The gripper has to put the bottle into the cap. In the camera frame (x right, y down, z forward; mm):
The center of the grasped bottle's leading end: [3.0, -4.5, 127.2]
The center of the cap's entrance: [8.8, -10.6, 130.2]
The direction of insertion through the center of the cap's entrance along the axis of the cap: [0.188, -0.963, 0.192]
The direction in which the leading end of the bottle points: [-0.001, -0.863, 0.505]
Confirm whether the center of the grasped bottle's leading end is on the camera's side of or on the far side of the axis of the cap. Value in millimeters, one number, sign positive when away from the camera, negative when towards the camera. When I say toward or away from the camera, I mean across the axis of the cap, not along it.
-2
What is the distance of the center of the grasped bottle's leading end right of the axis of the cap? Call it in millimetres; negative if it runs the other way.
-5
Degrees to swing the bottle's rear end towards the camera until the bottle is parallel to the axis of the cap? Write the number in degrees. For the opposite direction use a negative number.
-19
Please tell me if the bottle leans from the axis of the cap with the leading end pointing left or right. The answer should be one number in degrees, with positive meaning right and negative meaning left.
-10
